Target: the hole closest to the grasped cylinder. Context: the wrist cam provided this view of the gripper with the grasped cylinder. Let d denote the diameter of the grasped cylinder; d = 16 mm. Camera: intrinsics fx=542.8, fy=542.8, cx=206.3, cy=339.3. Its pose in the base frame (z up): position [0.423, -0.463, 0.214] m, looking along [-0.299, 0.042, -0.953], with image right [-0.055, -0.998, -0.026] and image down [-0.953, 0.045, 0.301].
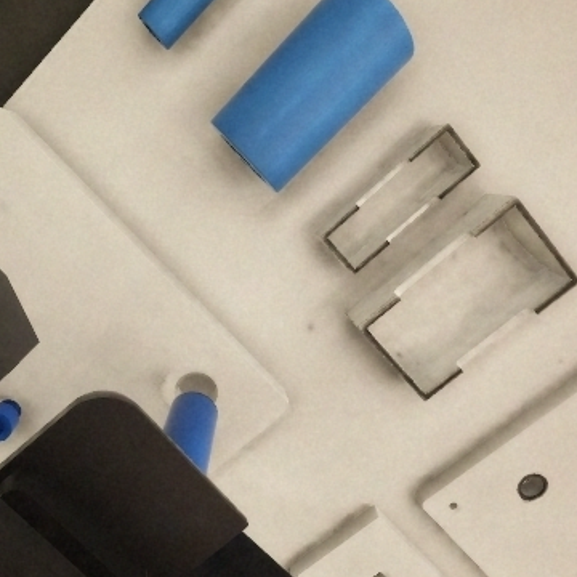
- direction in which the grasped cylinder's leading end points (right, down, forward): [0.12, -0.40, 0.91]
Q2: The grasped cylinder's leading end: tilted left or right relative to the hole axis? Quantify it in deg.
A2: right, 5°
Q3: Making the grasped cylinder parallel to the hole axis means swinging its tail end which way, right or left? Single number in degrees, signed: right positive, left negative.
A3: 5
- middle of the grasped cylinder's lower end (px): (194, 412)
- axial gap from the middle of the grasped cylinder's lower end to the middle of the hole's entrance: 30.7 mm
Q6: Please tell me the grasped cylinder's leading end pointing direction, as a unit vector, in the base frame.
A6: [0.10, -0.10, -0.99]
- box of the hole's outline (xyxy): [174, 372, 217, 412]
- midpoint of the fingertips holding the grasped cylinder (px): (171, 484)
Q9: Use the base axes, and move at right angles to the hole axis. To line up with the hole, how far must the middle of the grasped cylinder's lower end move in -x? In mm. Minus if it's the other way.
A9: 6.1
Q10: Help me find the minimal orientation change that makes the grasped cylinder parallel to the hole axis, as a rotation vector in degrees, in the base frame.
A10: [6, 6, 0]
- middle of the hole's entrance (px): (195, 392)
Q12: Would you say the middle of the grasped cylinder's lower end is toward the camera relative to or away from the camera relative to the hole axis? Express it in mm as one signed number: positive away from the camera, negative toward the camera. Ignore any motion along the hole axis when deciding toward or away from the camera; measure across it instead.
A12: -6.3
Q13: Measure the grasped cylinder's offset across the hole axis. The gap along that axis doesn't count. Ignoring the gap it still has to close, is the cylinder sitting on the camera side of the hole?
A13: Yes
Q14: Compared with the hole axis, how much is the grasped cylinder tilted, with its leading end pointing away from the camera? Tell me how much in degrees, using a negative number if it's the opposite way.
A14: -7
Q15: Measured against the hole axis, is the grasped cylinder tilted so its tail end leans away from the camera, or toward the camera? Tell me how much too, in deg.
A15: away, 7°
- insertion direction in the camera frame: [0.03, -0.30, 0.95]
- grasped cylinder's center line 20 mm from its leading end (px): (184, 447)
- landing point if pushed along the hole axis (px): (197, 377)
